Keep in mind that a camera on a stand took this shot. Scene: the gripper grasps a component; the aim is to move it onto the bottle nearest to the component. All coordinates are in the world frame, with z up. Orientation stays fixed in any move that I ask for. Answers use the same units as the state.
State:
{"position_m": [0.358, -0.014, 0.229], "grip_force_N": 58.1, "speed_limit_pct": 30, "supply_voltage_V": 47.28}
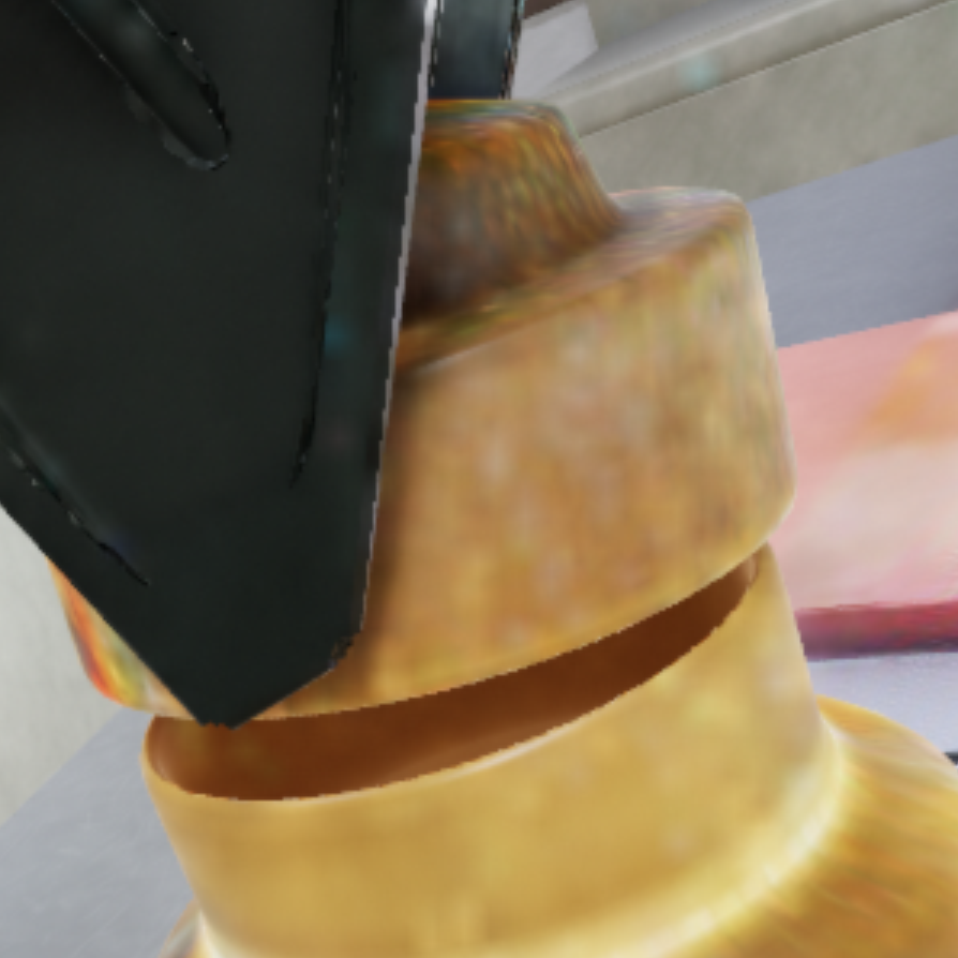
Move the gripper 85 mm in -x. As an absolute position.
[0.273, -0.014, 0.229]

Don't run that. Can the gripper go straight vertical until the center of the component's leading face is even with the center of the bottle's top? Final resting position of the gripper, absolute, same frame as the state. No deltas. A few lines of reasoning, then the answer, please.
Now at [0.358, -0.014, 0.229]
Move by [0.000, 0.000, -0.005]
x: 0.358 + 0.000 = 0.358
y: -0.014 + 0.000 = -0.014
z: 0.229 - 0.005 = 0.224
=> [0.358, -0.014, 0.224]
